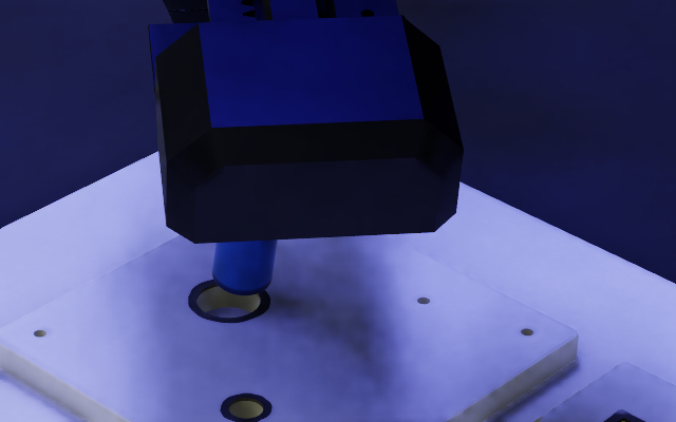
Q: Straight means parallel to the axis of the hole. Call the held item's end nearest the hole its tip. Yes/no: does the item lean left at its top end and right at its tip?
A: no

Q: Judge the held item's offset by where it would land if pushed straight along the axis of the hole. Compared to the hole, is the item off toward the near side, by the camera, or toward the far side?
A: Toward the near side, 3 mm.

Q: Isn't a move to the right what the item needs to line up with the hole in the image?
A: No

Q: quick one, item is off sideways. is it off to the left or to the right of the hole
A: to the right

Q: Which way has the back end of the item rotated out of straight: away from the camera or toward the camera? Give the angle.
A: Toward the camera, 12°

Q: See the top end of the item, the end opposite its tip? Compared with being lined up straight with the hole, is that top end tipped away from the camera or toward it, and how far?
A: Toward the camera, 12 degrees.

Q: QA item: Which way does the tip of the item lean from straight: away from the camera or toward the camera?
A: The tip leans 12° away from the camera.
